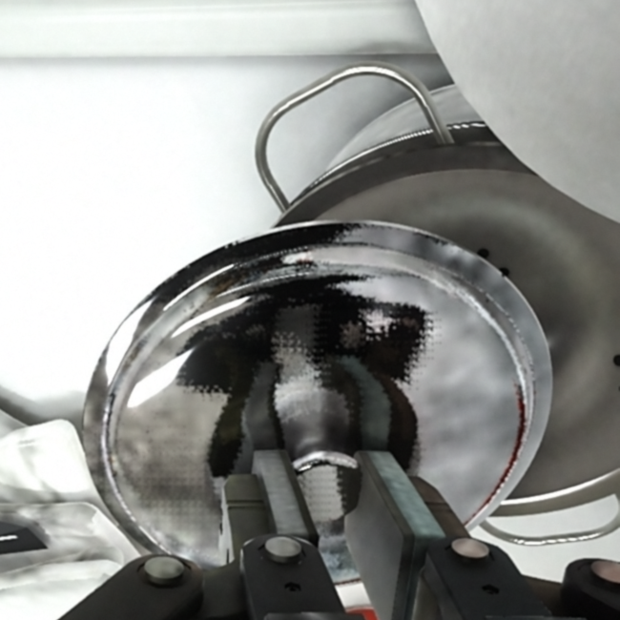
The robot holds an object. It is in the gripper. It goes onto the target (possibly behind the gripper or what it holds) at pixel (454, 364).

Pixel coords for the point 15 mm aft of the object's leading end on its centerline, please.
(321, 482)
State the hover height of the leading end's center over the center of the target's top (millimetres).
25 mm
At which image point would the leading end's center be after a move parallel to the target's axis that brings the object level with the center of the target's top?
(335, 361)
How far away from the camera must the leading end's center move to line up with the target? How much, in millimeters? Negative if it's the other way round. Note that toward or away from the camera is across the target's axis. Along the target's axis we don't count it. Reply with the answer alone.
-7
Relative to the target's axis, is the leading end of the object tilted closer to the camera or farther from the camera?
farther
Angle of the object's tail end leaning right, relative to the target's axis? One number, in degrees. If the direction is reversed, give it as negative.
21
